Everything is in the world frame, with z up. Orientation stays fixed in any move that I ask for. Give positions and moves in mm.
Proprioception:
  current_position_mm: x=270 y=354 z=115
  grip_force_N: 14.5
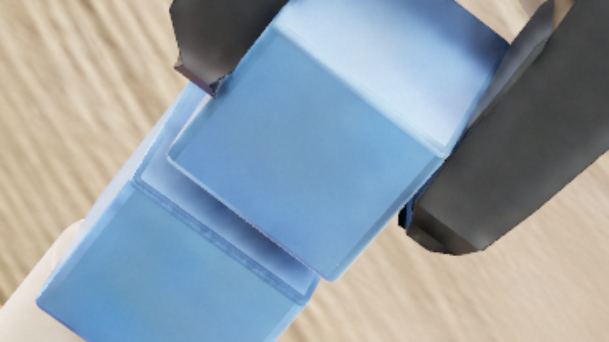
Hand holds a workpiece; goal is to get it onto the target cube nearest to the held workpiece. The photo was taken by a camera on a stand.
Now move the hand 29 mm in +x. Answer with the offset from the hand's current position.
x=29 y=0 z=0
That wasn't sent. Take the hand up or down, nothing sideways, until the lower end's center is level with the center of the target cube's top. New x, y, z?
x=270 y=354 z=111
